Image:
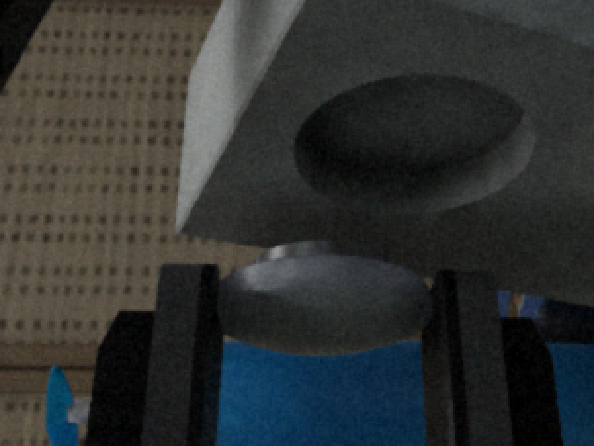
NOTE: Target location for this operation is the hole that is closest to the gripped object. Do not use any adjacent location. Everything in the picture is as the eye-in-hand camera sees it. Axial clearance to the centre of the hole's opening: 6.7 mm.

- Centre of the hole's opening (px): (413,152)
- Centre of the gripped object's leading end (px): (321,267)
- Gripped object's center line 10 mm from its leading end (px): (322,337)
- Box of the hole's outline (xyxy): [294, 75, 535, 214]
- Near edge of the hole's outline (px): (416,74)
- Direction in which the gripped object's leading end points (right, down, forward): [-0.02, -0.89, 0.46]
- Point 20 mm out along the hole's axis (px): (425,294)
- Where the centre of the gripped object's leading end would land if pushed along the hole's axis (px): (321,226)
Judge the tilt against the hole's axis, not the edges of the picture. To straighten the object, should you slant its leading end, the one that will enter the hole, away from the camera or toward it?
away
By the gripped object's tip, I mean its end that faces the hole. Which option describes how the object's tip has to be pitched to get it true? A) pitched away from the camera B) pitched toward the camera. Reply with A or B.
A
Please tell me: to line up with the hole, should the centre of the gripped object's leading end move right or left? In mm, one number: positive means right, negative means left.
12.9
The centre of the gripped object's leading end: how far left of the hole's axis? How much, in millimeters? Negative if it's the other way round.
12.9
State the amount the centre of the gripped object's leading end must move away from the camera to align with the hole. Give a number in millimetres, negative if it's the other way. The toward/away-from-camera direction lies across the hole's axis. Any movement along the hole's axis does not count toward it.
-17.5
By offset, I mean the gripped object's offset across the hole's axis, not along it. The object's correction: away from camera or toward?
Toward the camera.
